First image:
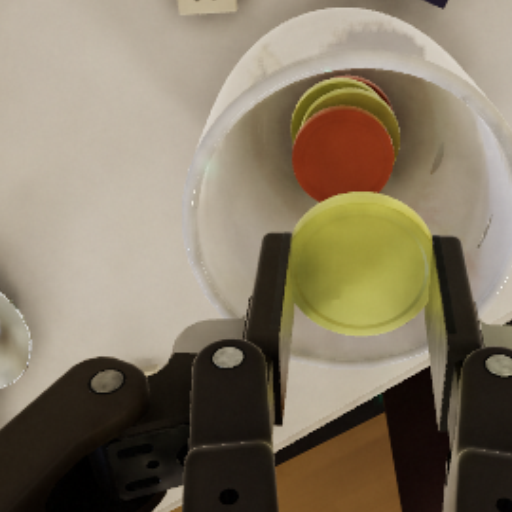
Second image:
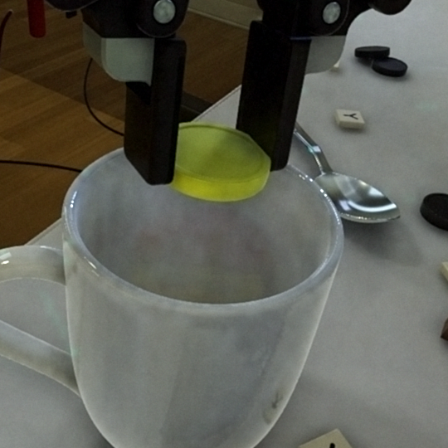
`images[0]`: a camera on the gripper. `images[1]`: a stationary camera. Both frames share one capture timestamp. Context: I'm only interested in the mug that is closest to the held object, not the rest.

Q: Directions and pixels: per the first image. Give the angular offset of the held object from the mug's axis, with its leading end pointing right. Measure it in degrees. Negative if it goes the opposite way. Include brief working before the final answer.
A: Leading end at (360, 260)
10 mm back along its center line: (360, 283)
If it were straight, that would be at (363, 282)
The difference has a component of 3.1 px left
At about 4.83 px/mm, that's 3.1 / 4.83 = 0.6 mm
Its rear end leans asin(0.6 / 10) = 3° that way, so its leading end points right
Answer: 3
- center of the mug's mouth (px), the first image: (356, 230)
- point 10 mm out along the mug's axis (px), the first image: (359, 250)
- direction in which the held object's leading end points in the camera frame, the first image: [0.05, -0.50, 0.86]
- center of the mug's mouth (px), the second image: (205, 207)
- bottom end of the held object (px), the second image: (209, 167)
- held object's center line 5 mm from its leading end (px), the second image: (212, 152)
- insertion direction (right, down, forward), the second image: [-0.10, 0.78, 0.62]
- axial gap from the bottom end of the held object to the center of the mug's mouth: 13.7 mm
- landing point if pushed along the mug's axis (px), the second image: (204, 206)
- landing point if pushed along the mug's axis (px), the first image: (356, 233)
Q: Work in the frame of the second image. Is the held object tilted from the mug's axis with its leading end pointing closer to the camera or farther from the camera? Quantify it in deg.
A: 2° closer
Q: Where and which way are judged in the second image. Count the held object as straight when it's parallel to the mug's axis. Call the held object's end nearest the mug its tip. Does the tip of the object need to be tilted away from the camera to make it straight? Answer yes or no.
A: yes
